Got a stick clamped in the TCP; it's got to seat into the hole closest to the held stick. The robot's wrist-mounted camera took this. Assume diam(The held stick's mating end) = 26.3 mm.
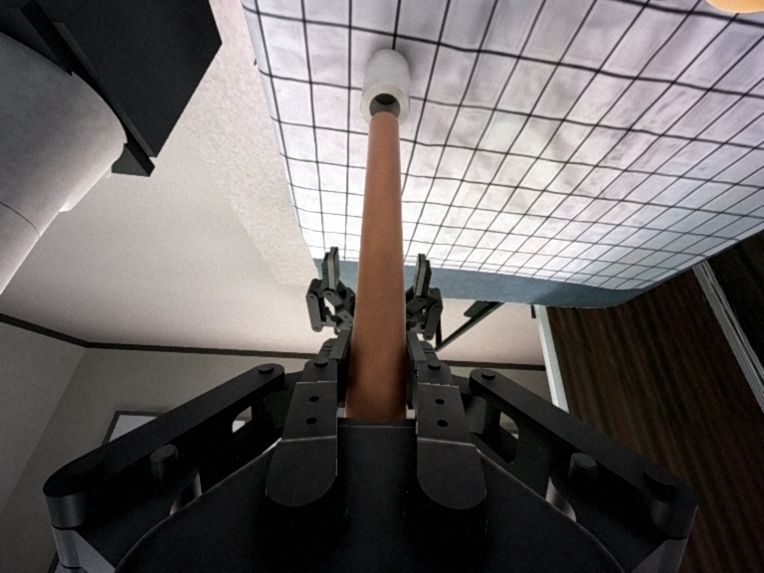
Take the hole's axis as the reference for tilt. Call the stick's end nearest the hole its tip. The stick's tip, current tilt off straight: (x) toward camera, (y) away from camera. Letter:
y
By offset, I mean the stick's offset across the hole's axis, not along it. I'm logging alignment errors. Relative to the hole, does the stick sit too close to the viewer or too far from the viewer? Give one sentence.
It sits too far from the viewer.
